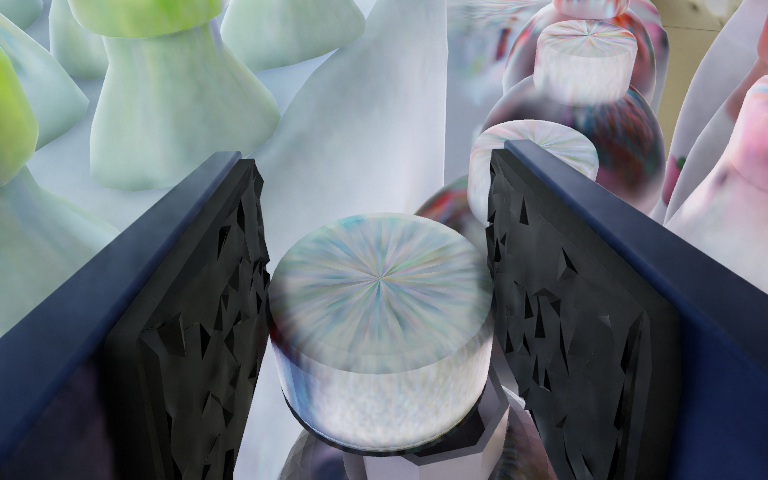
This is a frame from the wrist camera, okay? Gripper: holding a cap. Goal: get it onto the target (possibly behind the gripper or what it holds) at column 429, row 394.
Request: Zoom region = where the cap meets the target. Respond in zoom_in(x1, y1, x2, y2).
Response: zoom_in(160, 40, 600, 480)
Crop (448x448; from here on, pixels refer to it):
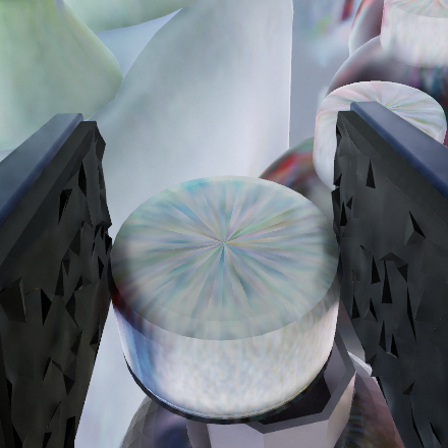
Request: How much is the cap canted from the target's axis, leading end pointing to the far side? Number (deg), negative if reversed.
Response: 1
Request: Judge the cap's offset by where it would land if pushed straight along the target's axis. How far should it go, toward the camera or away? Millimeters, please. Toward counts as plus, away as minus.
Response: -2.3 mm
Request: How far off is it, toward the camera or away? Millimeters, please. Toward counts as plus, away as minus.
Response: +2.3 mm
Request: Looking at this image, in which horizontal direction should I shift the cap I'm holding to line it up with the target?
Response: To the right.
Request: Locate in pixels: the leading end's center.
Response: [227, 327]
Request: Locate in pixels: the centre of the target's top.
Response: [274, 360]
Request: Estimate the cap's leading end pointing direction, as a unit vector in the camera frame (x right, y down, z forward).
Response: [0.03, 0.75, 0.67]
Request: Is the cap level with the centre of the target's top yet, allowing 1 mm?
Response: No
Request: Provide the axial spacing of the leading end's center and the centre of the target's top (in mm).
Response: 11.6
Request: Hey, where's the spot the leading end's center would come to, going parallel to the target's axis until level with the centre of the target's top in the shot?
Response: [230, 372]
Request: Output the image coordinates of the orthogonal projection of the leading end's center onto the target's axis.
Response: [275, 315]
